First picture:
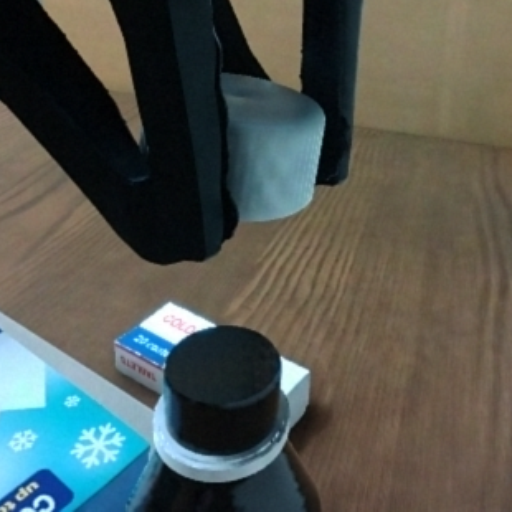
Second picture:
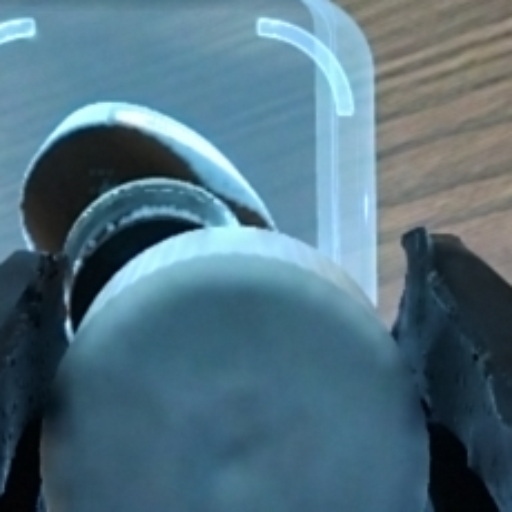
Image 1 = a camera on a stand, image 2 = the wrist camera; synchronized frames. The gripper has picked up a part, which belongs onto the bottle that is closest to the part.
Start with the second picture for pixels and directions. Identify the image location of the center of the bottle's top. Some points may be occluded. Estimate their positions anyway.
(160, 310)
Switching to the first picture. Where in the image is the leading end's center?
(226, 180)
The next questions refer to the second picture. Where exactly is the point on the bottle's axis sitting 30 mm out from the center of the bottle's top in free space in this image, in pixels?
(167, 389)
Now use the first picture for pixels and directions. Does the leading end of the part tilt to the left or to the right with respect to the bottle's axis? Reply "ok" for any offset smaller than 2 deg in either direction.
Left
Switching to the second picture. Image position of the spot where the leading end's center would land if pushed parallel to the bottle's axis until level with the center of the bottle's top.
(200, 273)
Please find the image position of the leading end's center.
(232, 398)
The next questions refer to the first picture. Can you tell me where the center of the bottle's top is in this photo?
(223, 361)
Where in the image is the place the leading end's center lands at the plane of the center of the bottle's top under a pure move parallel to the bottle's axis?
(223, 385)
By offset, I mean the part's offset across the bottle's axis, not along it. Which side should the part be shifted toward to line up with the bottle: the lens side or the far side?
the far side
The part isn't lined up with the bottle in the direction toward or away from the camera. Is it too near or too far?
Too near
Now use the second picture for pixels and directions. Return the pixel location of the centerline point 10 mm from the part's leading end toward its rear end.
(233, 435)
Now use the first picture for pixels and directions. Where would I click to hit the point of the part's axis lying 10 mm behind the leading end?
(234, 127)
